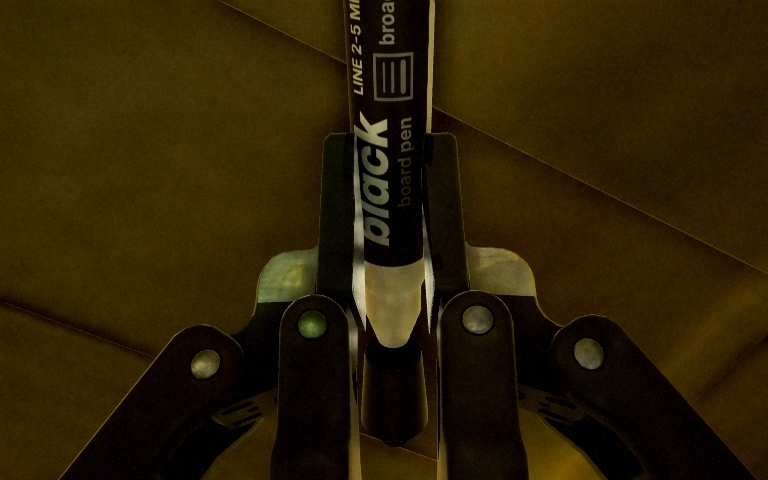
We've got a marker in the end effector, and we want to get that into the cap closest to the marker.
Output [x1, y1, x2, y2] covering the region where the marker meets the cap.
[290, 140, 550, 400]
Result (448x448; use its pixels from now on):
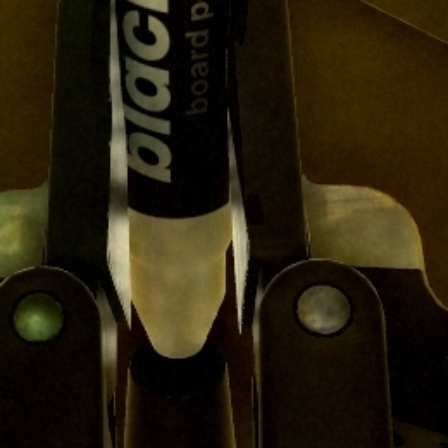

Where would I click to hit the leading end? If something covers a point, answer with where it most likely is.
(177, 341)

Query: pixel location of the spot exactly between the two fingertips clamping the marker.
(172, 34)

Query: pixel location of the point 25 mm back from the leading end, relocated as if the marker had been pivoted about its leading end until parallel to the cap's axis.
(174, 203)

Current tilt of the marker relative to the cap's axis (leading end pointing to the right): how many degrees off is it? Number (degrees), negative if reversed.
0

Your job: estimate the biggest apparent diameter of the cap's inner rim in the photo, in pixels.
95

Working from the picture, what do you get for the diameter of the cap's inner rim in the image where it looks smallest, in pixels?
61

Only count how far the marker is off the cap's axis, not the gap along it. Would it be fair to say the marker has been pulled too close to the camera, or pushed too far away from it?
pushed

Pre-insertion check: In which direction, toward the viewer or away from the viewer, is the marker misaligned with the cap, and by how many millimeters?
Away from the viewer, 2.4 mm

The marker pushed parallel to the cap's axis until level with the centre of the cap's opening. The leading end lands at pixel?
(178, 357)

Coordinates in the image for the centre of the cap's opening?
(177, 367)

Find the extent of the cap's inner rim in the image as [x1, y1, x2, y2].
[130, 337, 225, 398]

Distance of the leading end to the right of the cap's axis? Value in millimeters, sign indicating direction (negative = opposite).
0.1

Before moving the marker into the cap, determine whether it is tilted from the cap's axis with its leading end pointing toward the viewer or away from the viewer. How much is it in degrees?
1 degree away

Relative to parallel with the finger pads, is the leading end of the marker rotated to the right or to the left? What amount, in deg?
1 degree left

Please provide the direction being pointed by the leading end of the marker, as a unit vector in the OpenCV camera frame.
[0.02, 0.86, 0.52]

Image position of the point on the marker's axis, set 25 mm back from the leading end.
(176, 206)
